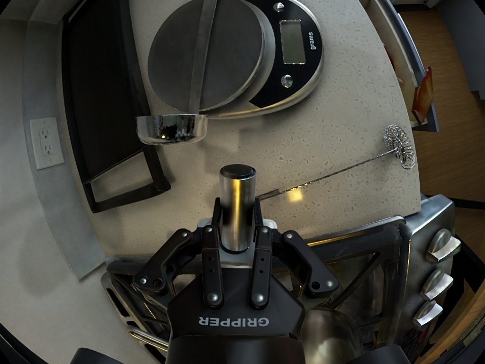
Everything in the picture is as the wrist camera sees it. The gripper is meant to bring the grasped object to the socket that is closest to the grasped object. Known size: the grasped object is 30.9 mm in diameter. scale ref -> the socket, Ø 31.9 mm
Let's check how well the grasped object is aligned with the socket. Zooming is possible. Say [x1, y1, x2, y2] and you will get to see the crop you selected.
[160, 150, 290, 280]
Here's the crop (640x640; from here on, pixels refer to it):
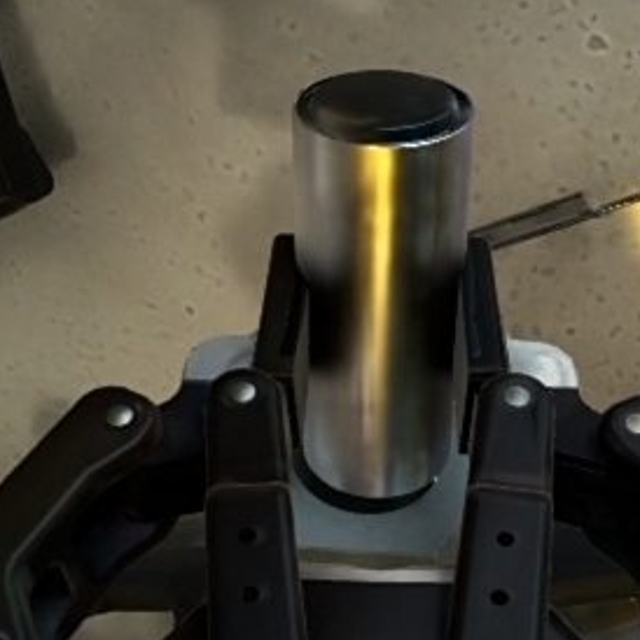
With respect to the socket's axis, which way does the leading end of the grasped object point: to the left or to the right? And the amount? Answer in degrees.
Right, 3.7°
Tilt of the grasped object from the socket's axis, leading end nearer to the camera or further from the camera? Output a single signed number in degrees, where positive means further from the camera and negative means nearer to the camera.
-5.3
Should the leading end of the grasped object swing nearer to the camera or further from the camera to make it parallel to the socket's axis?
Further
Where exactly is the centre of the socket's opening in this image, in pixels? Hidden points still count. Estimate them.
(366, 454)
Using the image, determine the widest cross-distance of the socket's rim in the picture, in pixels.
149 px
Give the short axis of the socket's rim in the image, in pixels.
113 px
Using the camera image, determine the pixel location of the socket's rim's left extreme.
(291, 446)
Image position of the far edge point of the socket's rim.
(371, 401)
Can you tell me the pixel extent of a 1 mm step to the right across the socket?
4.7
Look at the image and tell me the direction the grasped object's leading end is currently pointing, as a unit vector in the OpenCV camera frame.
[-0.03, 0.88, 0.47]
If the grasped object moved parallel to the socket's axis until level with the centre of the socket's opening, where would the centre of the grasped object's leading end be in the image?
(375, 456)
